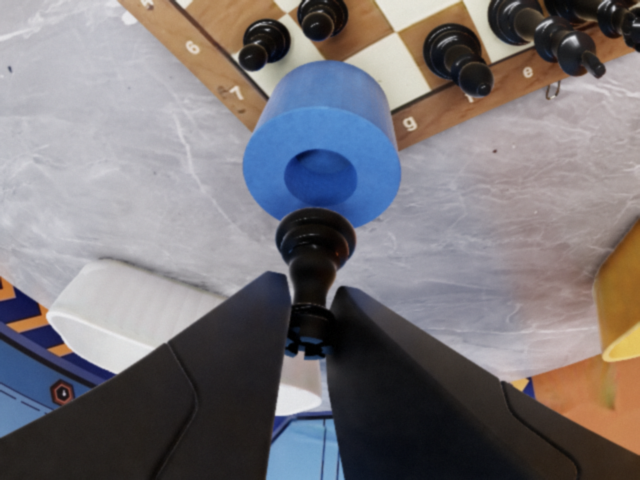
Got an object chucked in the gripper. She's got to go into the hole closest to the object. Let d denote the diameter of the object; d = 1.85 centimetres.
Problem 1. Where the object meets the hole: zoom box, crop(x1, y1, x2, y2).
crop(150, 40, 510, 400)
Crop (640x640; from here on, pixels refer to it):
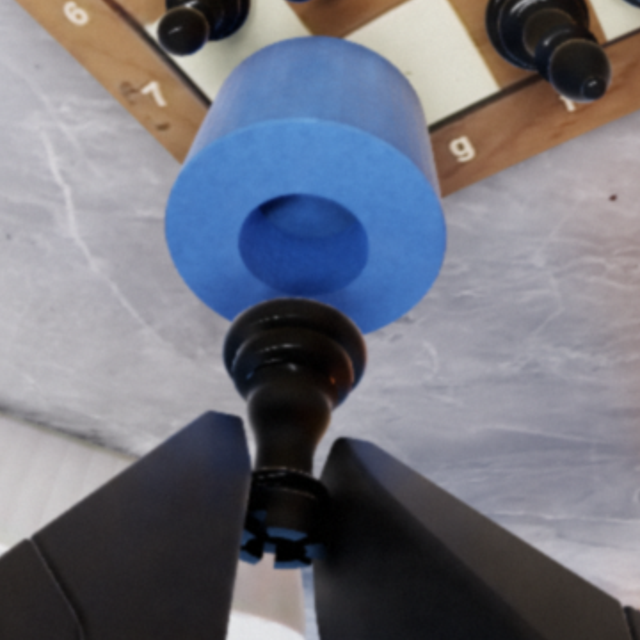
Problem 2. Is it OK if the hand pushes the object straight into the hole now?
No. Tilt the object's back end 2.6 deg further from the camera, pivoting on its leading end. Shift the object 0.0033 m further from the camera. Then slide it straight in.
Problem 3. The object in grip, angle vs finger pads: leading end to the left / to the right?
right
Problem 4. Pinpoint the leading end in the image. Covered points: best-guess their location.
[295, 347]
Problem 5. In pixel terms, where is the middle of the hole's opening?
[303, 248]
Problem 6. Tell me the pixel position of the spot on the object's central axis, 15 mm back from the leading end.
[285, 442]
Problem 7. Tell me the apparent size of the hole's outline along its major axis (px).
131
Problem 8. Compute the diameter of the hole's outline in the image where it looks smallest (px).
101
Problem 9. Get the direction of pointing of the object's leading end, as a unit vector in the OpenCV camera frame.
[0.07, -0.73, 0.68]
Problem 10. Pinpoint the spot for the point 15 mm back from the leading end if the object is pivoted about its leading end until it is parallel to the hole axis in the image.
[283, 445]
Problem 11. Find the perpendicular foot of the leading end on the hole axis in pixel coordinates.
[288, 362]
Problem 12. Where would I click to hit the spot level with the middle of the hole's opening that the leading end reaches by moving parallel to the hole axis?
[309, 232]
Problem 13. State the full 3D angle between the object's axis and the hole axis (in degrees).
2.7
